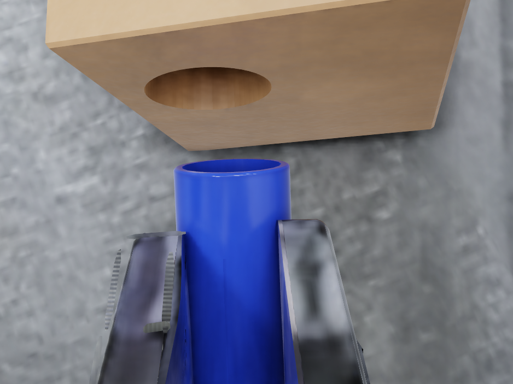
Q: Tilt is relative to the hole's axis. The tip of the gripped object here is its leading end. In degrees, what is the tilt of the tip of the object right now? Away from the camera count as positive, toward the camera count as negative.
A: -20°

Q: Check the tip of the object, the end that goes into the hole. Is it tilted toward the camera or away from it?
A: Toward the camera

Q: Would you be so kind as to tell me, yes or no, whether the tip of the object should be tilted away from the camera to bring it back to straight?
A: Yes

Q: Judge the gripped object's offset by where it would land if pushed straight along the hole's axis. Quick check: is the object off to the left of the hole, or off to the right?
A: It's off to the right.

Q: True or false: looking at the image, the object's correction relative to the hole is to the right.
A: False

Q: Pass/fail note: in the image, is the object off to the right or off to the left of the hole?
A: Off to the right

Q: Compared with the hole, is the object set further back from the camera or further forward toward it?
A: Further forward
